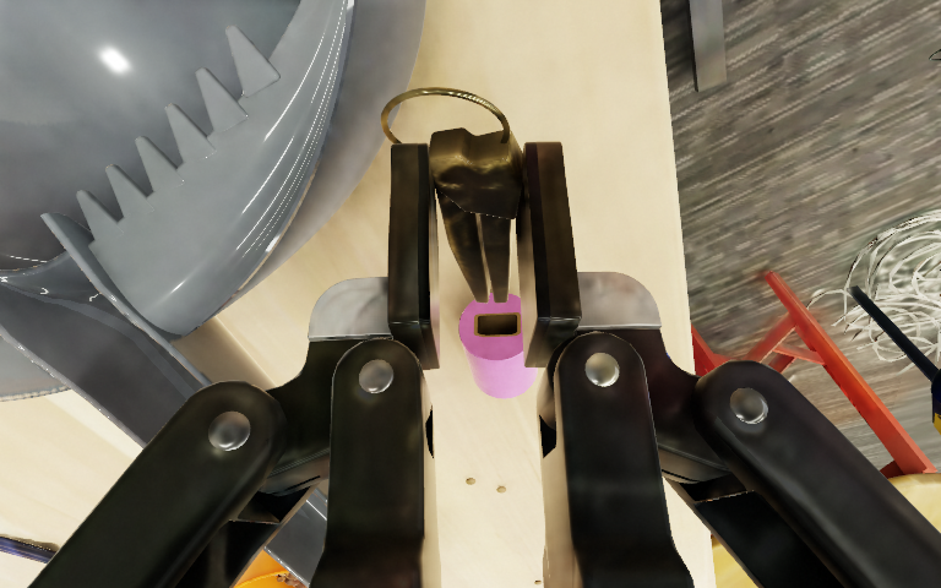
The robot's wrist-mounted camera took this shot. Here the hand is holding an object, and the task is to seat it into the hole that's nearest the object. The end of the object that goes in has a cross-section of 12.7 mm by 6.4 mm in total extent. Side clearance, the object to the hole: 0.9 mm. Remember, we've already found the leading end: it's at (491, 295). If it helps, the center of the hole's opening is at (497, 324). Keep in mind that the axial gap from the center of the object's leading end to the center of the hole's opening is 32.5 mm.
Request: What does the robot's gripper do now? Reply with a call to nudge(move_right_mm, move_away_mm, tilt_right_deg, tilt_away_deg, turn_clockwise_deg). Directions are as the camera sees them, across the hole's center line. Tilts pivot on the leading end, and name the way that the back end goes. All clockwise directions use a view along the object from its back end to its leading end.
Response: nudge(0.2, 7.4, 0, 7, -7)

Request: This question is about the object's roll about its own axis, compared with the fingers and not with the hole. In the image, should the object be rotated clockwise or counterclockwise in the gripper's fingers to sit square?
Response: counterclockwise

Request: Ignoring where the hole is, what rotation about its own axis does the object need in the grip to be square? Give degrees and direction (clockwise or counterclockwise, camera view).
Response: 9° counterclockwise

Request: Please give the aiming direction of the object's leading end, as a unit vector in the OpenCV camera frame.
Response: [0.11, 0.42, 0.90]

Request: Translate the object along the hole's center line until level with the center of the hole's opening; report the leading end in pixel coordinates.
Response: (499, 343)
